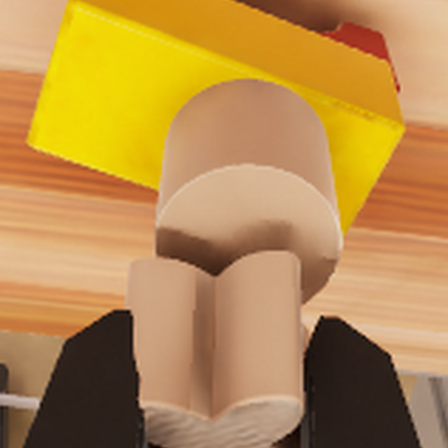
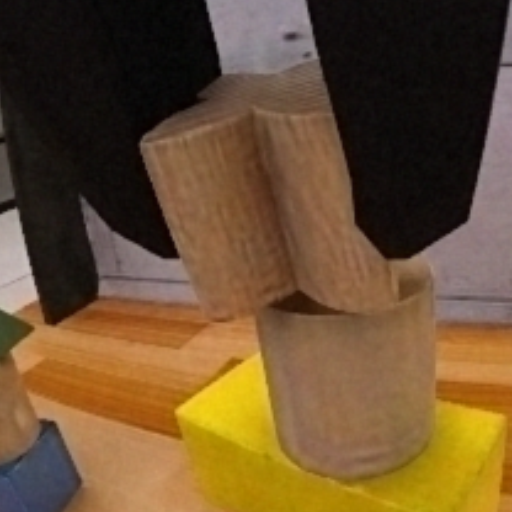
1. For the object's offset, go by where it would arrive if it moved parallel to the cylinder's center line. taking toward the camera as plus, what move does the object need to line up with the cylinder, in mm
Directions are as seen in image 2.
-5.9 mm

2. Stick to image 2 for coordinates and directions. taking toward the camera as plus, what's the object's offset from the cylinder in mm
+5.9 mm

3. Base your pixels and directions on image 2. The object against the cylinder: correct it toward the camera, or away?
away

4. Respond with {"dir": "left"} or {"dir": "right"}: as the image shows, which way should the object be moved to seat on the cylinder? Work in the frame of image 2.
{"dir": "right"}

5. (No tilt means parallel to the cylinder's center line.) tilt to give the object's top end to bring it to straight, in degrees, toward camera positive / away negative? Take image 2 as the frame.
-15°

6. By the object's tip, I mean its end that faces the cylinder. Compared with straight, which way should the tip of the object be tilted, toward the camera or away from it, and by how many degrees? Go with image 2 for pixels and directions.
Toward the camera, 15°

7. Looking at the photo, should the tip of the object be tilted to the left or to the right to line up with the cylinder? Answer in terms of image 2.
To the left.

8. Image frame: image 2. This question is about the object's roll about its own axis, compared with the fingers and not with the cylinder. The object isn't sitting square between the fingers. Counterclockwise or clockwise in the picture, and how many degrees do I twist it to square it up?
Clockwise, 10°

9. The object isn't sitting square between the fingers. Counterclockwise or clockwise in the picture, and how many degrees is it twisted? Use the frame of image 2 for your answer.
Counterclockwise, 10°

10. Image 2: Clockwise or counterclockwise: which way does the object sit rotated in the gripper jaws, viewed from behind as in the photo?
Counterclockwise
